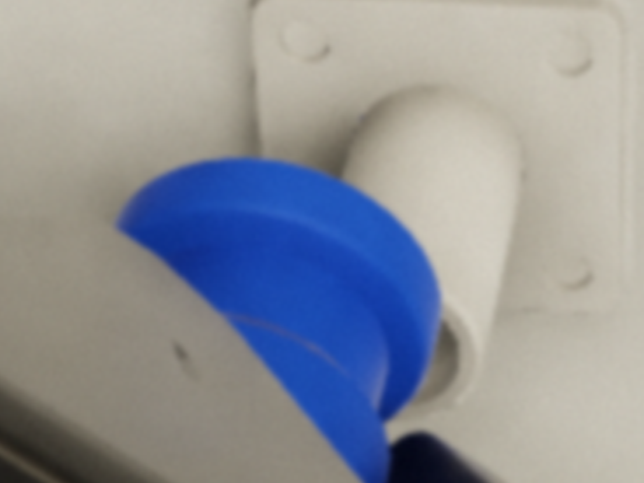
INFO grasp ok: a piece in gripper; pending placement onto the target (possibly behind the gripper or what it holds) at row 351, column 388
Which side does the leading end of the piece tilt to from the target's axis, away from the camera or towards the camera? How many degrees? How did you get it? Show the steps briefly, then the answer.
Leading end at (275, 278)
10 mm back along its center line: (222, 450)
If it were straight, that would be at (228, 426)
The difference has a component of 27.0 px away from the camera
At about 18.87 px/mm, that's 27.0 / 18.87 = 1.4 mm
Its back end leans asin(1.4 / 10) = 8° that way, so its leading end points towards the camera
Answer: 8 degrees towards
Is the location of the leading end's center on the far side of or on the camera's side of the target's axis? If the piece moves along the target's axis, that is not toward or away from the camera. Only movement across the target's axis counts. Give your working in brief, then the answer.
Leading end at (275, 278), target at (388, 351)
Gap along the axis ≈ 2.1 mm
Pushed straight on, it lands at (284, 249)
Its miss has a component of 69.1 px towards the camera
Scale that way ≈ 18.1 px/mm
Offset = 69.1 / 18.1 = 3.8 mm
Answer: camera's side
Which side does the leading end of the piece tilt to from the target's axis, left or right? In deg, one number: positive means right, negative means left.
0
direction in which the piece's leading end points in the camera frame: [0.23, -0.66, 0.71]
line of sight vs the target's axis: 39 degrees
